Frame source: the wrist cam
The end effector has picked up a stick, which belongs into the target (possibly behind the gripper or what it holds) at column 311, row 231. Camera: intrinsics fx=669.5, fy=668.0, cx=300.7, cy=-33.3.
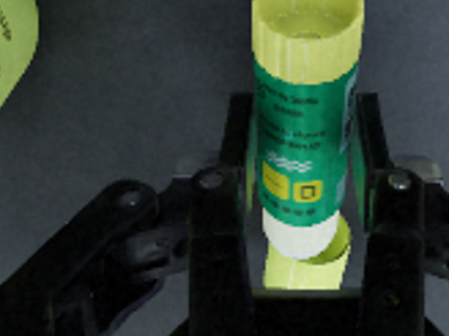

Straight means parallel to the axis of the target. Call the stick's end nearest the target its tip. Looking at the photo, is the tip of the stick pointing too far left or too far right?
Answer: It's pointing too far right.
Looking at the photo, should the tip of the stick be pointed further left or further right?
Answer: It should be pointed further left.
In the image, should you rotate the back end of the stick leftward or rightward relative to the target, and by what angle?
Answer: Rightward, 5°
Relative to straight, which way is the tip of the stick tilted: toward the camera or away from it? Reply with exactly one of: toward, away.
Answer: away
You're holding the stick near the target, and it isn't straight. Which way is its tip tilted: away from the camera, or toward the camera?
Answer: away
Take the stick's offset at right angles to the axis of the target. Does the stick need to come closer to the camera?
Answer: No.
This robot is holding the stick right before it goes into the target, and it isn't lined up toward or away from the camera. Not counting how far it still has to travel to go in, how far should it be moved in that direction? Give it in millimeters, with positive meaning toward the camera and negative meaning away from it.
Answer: -8.9 mm
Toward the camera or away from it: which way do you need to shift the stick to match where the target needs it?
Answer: Away
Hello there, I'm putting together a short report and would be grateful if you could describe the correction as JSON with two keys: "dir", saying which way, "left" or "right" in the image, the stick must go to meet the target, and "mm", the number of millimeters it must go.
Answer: {"dir": "right", "mm": 4.7}
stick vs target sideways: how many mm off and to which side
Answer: 4.7 mm, left
